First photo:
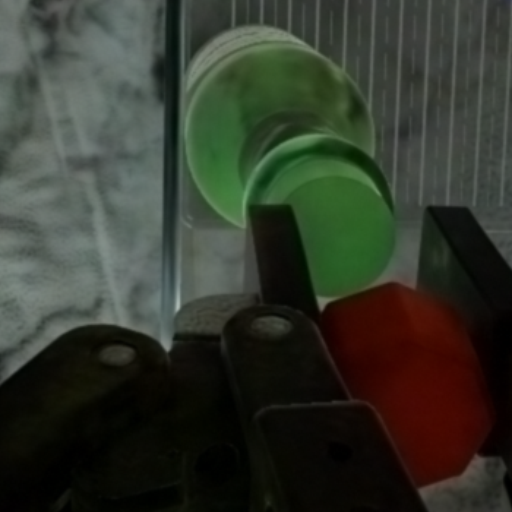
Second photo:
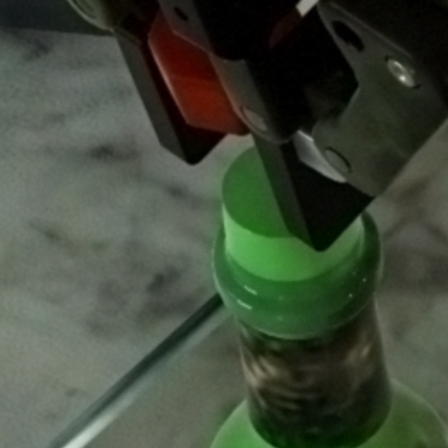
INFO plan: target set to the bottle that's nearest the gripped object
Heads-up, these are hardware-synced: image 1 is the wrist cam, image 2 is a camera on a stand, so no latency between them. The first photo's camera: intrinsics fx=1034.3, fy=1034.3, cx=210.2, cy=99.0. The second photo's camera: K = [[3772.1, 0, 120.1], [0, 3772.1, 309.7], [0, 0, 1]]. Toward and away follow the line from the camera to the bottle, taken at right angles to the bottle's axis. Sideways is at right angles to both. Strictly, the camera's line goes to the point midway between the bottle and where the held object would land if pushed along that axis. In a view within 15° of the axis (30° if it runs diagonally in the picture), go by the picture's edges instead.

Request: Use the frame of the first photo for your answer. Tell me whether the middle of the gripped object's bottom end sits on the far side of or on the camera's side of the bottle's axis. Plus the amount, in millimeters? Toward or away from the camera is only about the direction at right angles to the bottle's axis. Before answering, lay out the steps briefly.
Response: The first photo: leading end at (385, 361), bottle at (333, 237)
The second photo: leading end at (241, 68), bottle at (286, 186)
Let g be the gap along the axis, d the offset away from the first photo's camera, and s the offset to the right in the first photo
s ≈ -1.9 mm
In the first photo it looks 18.2 mm out along the axis: 0.32 g + 0.95 d + 0.02 s = 18.2
In the second photo it looks 19.1 mm out along the axis: 0.64 g - 0.72 d - 0.27 s = 19.1
Solving: g = 36.7 mm, d = 6.8 mm
=> 6.8 mm to the far side

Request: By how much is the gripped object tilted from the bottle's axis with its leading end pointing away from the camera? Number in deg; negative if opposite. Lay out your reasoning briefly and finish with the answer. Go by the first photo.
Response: If it were straight, the gripped object would be seen about 25° from end-on
It's seen about 35° from end-on
Its back end leans 35 - 25 = 10° away from the camera, so its leading end points towards the camera
=> -10

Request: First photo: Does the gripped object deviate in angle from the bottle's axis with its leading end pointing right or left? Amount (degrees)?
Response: 5 deg right
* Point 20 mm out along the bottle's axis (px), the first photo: (353, 274)
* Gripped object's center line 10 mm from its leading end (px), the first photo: (400, 405)
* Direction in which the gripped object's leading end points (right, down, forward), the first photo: [-0.03, -0.33, 0.94]
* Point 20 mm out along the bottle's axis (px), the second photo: (274, 107)
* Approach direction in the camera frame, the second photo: [0.13, 0.61, 0.79]
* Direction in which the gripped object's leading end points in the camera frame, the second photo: [0.26, 0.48, 0.84]
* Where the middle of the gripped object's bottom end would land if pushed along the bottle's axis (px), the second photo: (265, 217)
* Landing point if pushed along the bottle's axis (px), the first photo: (341, 276)
